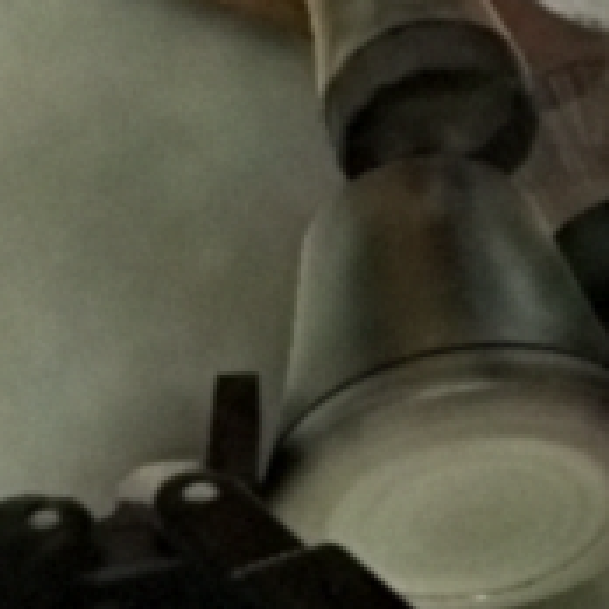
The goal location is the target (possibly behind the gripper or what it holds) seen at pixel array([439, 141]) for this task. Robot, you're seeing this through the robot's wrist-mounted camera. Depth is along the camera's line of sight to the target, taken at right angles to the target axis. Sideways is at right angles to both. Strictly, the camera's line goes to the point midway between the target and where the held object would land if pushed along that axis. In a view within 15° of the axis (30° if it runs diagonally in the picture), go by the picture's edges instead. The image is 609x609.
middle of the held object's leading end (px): (425, 255)
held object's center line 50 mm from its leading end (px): (463, 467)
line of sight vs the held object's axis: 43°
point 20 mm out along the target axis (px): (460, 211)
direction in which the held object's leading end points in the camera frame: [0.03, -0.74, 0.68]
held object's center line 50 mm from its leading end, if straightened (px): (478, 490)
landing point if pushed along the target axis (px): (399, 151)
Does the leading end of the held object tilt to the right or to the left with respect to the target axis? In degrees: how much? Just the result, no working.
right, 1°
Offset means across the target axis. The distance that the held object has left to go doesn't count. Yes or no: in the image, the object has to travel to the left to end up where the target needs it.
No
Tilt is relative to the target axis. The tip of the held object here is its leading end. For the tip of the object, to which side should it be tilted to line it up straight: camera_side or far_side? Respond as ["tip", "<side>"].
["tip", "camera_side"]
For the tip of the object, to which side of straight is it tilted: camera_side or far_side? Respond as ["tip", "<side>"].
["tip", "far_side"]
